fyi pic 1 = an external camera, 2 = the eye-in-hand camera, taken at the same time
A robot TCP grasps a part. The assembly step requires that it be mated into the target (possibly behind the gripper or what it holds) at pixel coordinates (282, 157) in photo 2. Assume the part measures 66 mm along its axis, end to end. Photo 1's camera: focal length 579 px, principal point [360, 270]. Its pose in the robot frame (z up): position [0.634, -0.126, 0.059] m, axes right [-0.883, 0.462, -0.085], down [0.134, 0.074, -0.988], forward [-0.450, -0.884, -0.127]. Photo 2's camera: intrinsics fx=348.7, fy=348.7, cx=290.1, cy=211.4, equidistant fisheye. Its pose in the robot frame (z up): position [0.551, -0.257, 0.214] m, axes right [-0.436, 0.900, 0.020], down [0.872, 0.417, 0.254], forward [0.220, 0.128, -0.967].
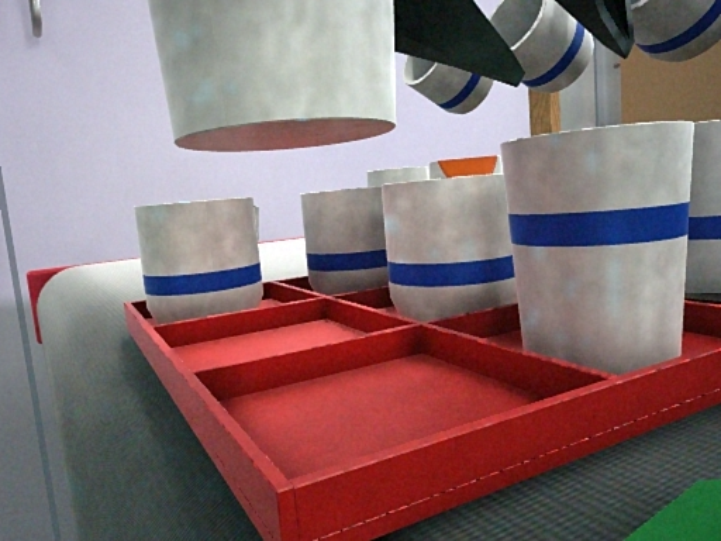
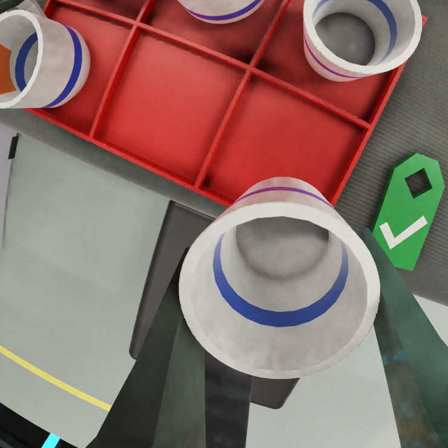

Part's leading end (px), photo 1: [287, 137]
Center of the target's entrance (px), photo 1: [376, 375]
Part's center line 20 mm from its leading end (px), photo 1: [276, 35]
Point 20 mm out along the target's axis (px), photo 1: [370, 295]
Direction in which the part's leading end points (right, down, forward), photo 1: [0.09, 0.99, 0.11]
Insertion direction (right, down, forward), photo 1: [0.08, 0.99, 0.13]
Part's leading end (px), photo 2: [282, 227]
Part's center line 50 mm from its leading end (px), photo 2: [280, 276]
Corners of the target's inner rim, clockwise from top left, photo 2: [250, 70], [368, 128], [311, 240], [197, 188]
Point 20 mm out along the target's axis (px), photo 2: [281, 161]
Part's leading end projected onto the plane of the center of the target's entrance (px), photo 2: [282, 198]
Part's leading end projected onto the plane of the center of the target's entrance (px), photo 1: [314, 408]
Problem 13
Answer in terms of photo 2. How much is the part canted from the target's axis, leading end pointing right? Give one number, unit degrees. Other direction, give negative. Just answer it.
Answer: 0.7
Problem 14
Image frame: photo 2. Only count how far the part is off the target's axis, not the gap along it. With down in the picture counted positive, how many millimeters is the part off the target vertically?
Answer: 24.1 mm
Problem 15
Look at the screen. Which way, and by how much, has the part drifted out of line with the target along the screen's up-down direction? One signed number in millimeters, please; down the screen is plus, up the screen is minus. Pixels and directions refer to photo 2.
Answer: +24.1 mm
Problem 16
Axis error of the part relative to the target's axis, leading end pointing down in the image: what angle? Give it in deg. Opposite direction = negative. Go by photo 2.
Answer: 0.5
